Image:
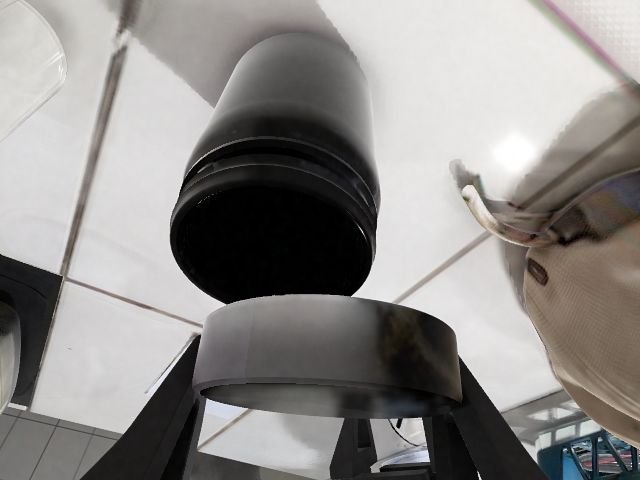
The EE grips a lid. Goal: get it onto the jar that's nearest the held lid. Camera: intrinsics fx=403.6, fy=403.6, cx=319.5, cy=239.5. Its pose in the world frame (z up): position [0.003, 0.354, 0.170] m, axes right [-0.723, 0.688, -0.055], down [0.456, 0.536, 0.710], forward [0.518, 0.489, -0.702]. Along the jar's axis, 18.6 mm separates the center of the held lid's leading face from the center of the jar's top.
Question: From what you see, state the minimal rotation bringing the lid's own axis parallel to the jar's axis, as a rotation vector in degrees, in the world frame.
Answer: [11, -11, 0]
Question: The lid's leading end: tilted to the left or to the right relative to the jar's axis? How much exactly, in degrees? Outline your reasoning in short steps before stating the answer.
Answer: Leading end at (328, 337)
10 mm back along its center line: (326, 376)
If it were straight, that would be at (326, 373)
The difference has a component of 0.8 px to the right
At about 3.95 px/mm, that's 0.8 / 3.95 = 0.2 mm
Its back end leans asin(0.2 / 10) = 1° that way, so its leading end points to the left
Answer: left, 1°
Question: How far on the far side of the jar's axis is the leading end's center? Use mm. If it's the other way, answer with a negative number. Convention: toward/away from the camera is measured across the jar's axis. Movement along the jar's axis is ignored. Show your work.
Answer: Leading end at (328, 337), jar at (271, 260)
Gap along the axis ≈ 18.6 mm
Pushed straight on, it lands at (330, 283)
Its miss has a component of 16.4 px further from the camera
Scale that way ≈ 2.2 px/mm
Offset = 16.4 / 2.2 = 7.5 mm
Answer: 7.5
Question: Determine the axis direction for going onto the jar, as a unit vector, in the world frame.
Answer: [0.00, 0.00, -1.00]
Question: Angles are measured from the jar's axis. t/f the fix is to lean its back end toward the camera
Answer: true
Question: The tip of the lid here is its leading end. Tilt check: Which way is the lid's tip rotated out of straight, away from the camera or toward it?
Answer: The tip is rotated 16° toward the camera.
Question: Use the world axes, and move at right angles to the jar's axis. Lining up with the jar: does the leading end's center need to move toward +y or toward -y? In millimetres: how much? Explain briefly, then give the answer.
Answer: Move to the right ≈ -18.0 mm, along [-0.65, 0.76, 0.00]
Move further from the camera ≈ -7.5 mm, along [0.76, 0.65, 0.00]
y: -18.0 × 0.76 + -7.5 × 0.65 = -18.6 mm
Answer: -y, 18.6 mm
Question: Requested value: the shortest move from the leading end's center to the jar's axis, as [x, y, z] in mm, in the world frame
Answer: [6.0, -18.5, 0.0]
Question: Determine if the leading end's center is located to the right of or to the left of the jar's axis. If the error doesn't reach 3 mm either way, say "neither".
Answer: right
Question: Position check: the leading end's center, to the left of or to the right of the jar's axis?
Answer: right
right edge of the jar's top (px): (372, 271)
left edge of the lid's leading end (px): (205, 327)
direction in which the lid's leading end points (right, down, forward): [0.06, -0.88, 0.48]
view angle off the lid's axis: 75°
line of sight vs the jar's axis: 49°
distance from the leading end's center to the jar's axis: 19.5 mm
